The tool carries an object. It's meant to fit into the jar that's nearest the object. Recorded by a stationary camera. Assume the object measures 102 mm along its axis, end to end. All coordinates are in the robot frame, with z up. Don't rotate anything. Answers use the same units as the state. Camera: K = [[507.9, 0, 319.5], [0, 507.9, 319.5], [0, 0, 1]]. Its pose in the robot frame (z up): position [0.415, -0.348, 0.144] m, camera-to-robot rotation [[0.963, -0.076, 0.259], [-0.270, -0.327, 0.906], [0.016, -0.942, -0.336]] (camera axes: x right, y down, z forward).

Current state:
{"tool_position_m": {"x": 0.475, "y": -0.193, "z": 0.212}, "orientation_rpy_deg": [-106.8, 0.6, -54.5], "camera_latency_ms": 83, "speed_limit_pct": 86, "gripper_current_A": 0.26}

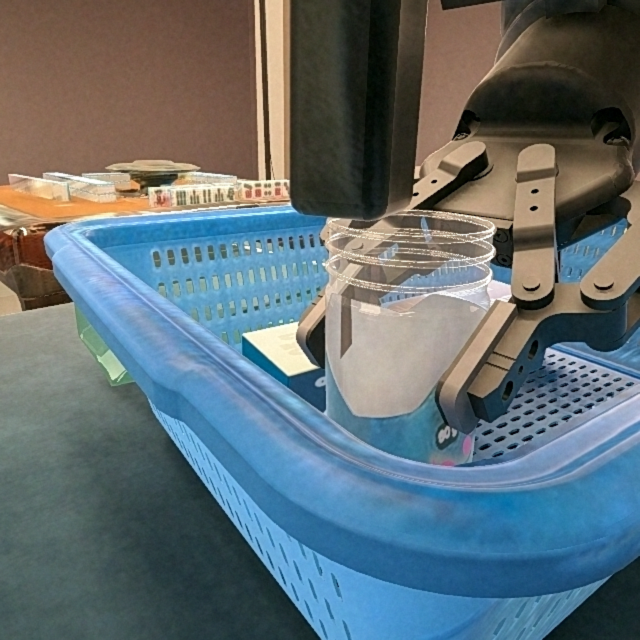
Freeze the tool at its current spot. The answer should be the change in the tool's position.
{"x": 0.000, "y": 0.000, "z": 0.000}
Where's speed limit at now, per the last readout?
86%
